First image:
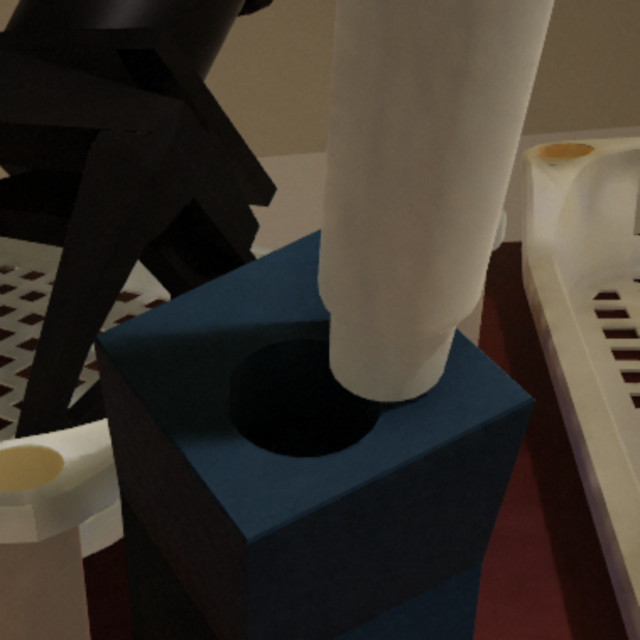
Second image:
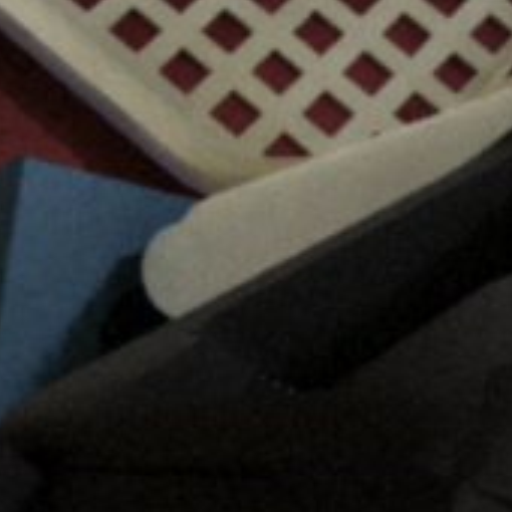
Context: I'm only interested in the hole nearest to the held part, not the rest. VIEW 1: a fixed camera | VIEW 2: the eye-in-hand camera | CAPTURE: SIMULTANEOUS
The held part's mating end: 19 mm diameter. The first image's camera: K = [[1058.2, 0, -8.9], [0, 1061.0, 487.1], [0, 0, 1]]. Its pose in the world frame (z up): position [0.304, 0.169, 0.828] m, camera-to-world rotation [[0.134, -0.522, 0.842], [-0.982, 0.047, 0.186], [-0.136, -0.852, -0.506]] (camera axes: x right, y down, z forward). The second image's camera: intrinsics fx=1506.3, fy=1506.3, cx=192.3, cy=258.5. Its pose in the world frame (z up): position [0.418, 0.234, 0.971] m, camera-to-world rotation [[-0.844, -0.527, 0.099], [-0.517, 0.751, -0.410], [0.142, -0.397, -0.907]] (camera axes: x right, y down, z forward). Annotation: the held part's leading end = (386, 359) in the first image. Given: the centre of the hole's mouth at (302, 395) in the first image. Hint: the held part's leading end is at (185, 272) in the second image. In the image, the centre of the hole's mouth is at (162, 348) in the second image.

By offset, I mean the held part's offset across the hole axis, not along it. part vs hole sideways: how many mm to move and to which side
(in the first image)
10.3 mm, left
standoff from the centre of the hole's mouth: 1.3 mm
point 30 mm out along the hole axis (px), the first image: (312, 225)
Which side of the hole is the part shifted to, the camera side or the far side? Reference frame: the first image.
The far side, 6.3 mm.
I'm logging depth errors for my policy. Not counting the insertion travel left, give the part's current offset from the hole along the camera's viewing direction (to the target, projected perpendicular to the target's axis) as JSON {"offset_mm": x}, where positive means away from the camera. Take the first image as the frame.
{"offset_mm": 6.3}
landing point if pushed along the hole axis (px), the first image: (385, 365)
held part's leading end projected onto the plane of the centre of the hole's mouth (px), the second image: (182, 273)
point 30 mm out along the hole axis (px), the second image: (262, 328)
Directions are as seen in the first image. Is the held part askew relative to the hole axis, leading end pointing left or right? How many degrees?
0°
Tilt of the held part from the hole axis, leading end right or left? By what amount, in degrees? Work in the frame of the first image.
0°
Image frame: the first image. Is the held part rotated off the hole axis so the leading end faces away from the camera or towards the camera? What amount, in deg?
1° away
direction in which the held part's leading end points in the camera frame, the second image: [-0.47, 0.13, 0.87]
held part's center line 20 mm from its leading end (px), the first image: (403, 249)
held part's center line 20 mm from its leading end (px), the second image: (251, 254)
